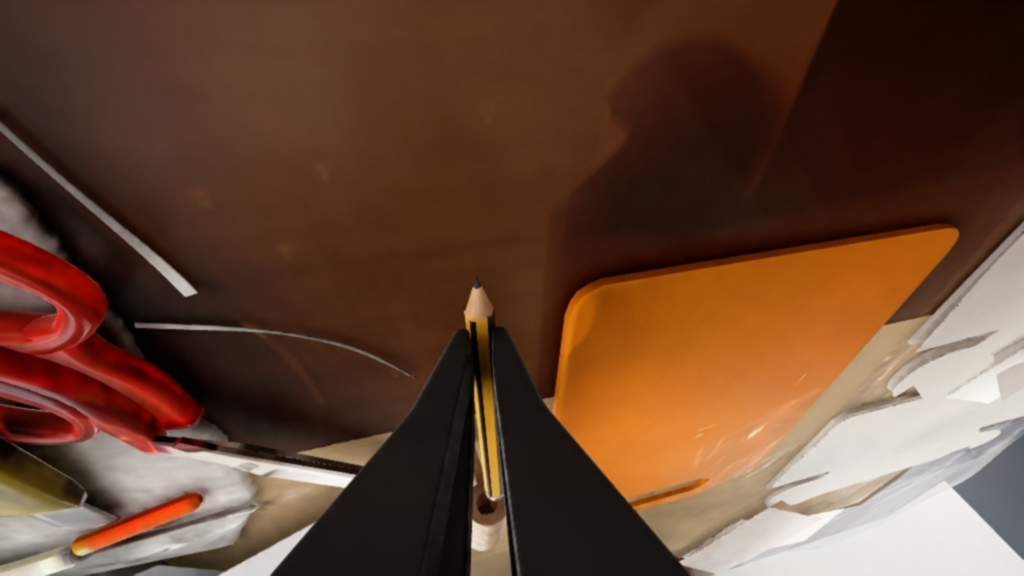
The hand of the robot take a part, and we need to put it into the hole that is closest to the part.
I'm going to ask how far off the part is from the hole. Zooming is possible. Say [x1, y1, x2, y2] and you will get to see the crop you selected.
[430, 450, 530, 550]
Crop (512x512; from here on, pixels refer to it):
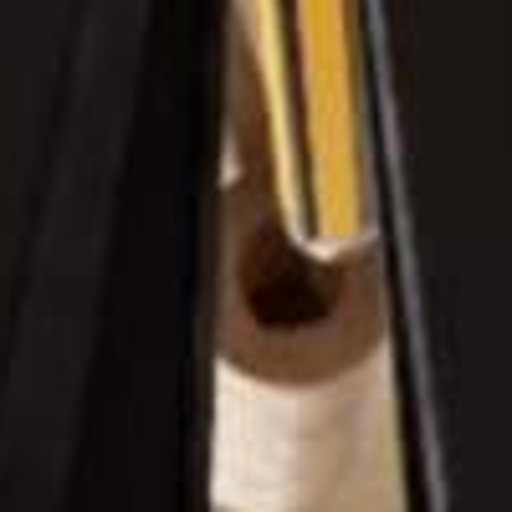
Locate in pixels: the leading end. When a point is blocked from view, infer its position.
(333, 221)
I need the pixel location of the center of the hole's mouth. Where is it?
(292, 270)
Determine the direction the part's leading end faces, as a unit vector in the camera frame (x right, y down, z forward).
[0.02, 0.78, 0.62]
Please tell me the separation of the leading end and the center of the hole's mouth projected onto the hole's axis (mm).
9 mm
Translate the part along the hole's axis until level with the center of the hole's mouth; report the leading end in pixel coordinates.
(322, 275)
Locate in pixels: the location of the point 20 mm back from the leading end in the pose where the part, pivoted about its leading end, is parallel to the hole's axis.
(362, 79)
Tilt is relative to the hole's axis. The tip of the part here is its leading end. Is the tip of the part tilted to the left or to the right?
The tip is tilted to the right.
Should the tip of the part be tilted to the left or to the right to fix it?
The tip should be tilted to the left.
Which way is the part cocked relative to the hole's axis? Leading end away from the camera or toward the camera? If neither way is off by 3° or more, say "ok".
ok
